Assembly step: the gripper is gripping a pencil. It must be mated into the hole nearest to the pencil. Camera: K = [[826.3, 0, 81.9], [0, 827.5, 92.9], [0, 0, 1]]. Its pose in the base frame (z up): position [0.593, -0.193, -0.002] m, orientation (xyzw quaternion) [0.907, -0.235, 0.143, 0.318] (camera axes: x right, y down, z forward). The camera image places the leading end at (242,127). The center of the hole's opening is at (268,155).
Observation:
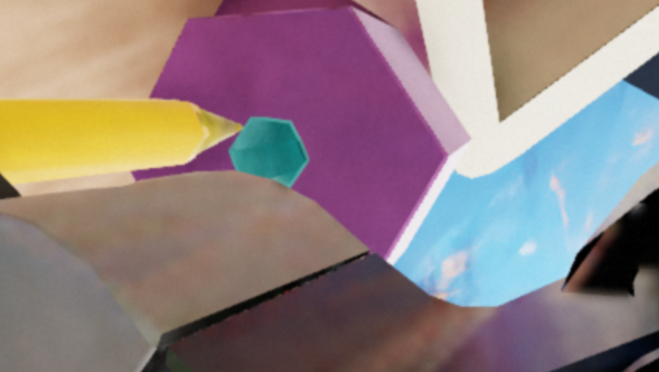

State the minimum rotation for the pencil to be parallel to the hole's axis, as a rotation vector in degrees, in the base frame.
[5, 6, -4]
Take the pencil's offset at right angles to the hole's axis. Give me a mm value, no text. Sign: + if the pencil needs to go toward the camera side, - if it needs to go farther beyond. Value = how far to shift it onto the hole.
2.0
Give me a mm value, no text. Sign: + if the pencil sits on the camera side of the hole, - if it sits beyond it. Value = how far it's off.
-2.0
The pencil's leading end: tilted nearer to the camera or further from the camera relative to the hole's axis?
nearer
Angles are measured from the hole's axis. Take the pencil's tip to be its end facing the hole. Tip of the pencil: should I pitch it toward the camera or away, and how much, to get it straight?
Away, 8.5°
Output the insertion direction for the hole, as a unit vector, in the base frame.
[0.50, -0.73, -0.47]
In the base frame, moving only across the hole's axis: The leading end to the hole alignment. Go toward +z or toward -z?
+z
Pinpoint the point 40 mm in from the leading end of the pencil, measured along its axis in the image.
(60,137)
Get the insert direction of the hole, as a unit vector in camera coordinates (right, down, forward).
[0.48, 0.00, 0.88]
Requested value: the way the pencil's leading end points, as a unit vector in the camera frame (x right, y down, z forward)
[0.60, 0.01, 0.80]
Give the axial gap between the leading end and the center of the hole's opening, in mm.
2.7 mm
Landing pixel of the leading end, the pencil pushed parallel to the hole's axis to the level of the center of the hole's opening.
(248,126)
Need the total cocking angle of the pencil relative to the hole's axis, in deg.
8.7°
